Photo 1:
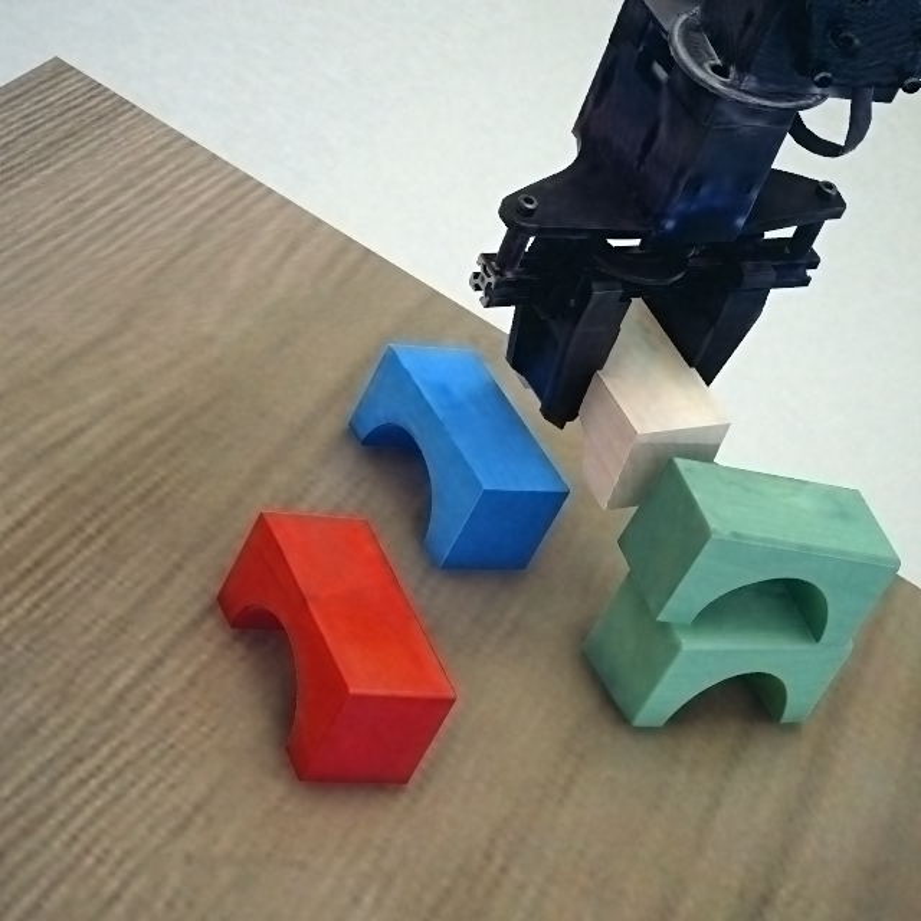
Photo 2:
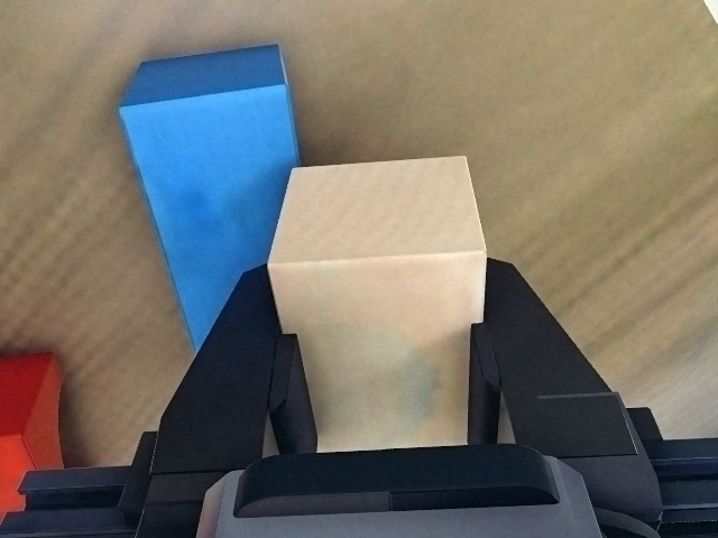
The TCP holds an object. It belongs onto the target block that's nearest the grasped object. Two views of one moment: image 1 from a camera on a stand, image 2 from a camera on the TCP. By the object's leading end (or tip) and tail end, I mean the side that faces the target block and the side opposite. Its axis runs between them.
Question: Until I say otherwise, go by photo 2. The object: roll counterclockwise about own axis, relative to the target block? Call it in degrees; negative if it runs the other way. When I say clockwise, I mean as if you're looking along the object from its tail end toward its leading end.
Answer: 0
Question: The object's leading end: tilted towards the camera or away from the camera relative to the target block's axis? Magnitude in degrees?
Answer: Towards, 3°
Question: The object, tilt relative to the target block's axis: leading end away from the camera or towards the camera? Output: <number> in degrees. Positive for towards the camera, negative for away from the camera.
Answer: 3
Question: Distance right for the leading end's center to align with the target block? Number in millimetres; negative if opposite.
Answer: -28
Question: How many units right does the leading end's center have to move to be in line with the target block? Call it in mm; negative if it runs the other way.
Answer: -28
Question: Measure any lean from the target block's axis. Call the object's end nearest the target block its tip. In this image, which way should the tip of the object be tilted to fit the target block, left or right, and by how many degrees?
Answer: Left, 11 degrees
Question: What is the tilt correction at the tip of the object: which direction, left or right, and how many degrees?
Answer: Left, 11°
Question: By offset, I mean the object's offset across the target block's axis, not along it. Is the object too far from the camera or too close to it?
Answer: Too far from the camera, by 14 mm.
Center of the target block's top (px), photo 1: [478, 415]
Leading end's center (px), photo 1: [597, 424]
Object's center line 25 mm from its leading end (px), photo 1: [628, 356]
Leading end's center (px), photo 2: [388, 296]
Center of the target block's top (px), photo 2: [237, 240]
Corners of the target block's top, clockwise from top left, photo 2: [114, 106], [289, 82], [328, 340], [196, 363]
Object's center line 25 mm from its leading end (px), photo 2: [391, 391]
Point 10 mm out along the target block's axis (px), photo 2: [237, 267]
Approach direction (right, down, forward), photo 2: [-0.16, -0.55, 0.82]
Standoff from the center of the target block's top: 10 mm
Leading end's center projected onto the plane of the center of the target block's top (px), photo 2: [379, 270]
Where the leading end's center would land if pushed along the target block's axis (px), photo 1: [582, 451]
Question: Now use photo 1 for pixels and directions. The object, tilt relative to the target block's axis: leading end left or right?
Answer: Right
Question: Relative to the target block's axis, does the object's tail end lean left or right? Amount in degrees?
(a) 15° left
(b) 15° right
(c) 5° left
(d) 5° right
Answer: c
